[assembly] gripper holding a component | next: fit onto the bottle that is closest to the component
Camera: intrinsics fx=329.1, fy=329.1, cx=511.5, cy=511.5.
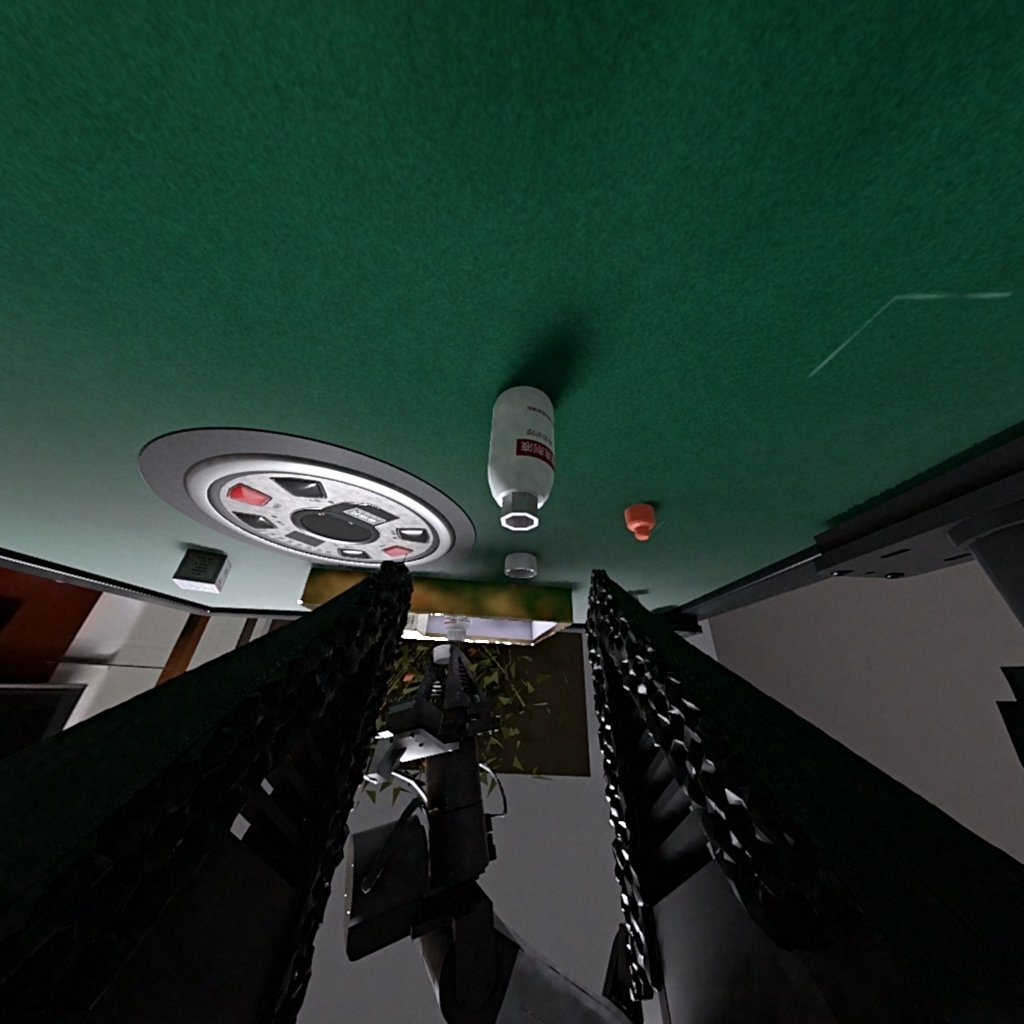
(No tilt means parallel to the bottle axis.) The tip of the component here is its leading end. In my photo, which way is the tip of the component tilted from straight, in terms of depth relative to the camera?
Away from the camera
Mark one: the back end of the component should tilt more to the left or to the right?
left
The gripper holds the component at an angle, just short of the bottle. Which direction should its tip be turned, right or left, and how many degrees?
Right, 8 degrees
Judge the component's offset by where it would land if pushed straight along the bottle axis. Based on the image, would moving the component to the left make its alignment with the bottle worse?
Yes
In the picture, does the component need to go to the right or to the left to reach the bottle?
It needs to go to the right.
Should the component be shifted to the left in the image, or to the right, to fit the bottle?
It should be shifted to the right.
